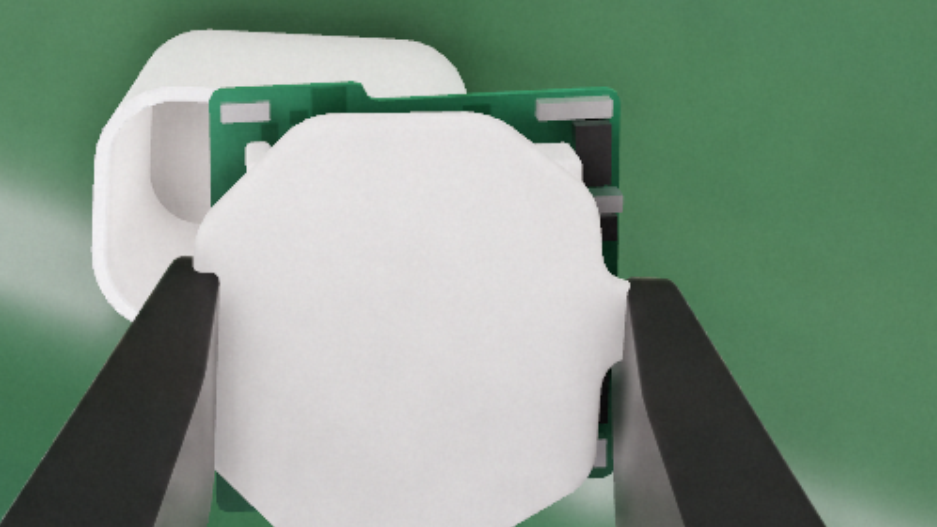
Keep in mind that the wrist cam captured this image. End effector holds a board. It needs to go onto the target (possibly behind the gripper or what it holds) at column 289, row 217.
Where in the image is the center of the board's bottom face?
[414, 297]
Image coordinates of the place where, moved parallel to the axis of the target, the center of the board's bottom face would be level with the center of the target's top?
[403, 200]
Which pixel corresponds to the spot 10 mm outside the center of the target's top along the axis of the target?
[286, 242]
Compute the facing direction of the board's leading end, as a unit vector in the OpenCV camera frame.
[0.01, -0.15, 0.99]
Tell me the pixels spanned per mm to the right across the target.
9.3
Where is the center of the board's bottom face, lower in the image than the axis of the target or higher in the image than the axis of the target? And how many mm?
higher, 1.9 mm
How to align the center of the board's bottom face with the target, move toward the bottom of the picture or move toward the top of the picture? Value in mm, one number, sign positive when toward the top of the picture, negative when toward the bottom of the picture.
-1.9
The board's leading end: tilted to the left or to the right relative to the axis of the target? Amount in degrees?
0°
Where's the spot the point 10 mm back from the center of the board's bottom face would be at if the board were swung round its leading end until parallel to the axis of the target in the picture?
[417, 332]
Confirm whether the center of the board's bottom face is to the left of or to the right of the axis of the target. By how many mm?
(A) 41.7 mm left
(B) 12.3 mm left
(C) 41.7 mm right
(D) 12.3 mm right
D
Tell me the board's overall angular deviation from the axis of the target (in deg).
0°
